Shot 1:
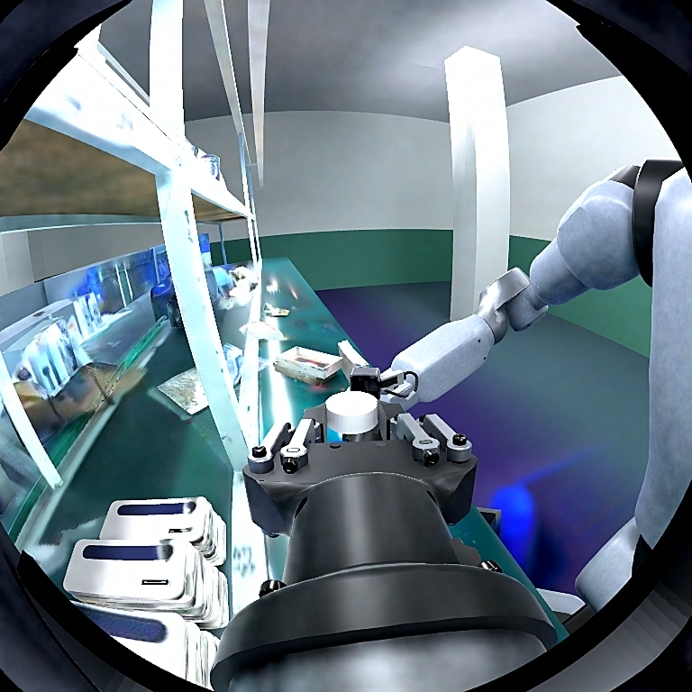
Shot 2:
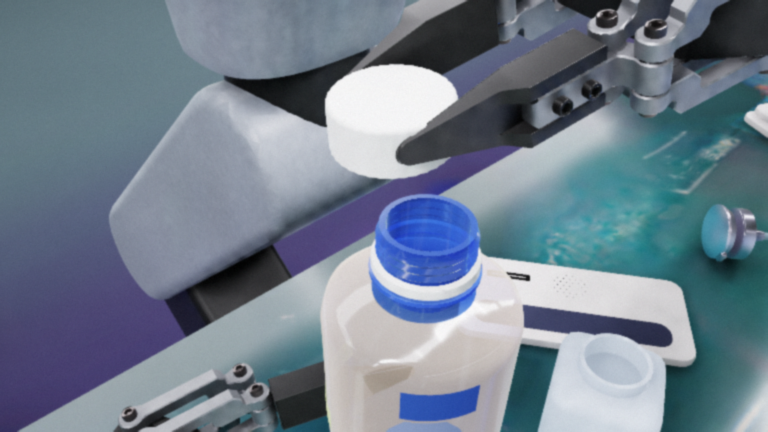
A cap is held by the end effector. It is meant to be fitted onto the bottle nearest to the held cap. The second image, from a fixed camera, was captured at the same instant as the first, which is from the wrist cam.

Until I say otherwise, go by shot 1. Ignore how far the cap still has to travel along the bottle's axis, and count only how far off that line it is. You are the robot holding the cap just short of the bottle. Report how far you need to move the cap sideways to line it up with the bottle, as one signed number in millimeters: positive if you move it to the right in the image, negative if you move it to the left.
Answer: -11.9 mm
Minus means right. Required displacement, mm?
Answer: 11.9 mm
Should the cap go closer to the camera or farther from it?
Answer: Closer
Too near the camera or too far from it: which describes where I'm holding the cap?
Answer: Too far from it.
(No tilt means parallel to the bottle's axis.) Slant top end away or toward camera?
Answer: toward
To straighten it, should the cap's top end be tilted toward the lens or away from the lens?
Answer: Toward the lens, 5 degrees.
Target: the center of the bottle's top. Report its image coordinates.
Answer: (337, 453)
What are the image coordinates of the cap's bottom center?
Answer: (352, 420)
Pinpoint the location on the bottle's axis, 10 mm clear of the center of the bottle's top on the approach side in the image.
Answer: (336, 442)
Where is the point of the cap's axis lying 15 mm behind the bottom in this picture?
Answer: (351, 401)
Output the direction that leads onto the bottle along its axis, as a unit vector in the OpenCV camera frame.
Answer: [0.04, 0.93, 0.37]
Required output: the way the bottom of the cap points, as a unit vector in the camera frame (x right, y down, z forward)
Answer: [0.03, 0.96, 0.29]
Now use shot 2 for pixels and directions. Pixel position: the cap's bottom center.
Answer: (393, 140)
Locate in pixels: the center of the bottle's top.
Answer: (428, 223)
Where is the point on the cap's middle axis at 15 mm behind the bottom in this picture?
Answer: (390, 95)
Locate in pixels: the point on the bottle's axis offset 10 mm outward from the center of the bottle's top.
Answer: (430, 196)
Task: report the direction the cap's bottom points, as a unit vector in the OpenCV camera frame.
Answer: [0.05, 0.76, 0.64]
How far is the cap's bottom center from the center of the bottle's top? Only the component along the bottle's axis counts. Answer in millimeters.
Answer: 24.4 mm
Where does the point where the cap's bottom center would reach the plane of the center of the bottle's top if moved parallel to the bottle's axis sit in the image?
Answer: (390, 208)
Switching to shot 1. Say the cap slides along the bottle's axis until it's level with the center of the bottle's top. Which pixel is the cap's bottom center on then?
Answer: (353, 446)
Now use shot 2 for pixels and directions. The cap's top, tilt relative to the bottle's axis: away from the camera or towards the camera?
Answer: towards
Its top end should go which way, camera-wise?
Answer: Away from the camera.
